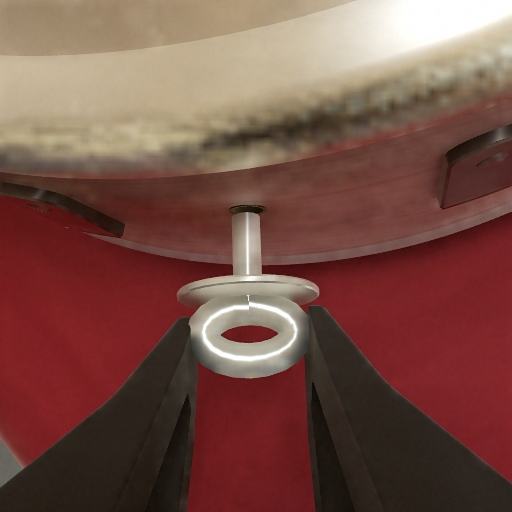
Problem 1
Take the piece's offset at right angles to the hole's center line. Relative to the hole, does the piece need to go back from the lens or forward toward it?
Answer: Back from the lens, 3.7 mm.

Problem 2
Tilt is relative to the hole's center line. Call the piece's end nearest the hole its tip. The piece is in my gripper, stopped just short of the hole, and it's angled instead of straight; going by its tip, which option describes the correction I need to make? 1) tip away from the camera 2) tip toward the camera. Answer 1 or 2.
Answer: 2
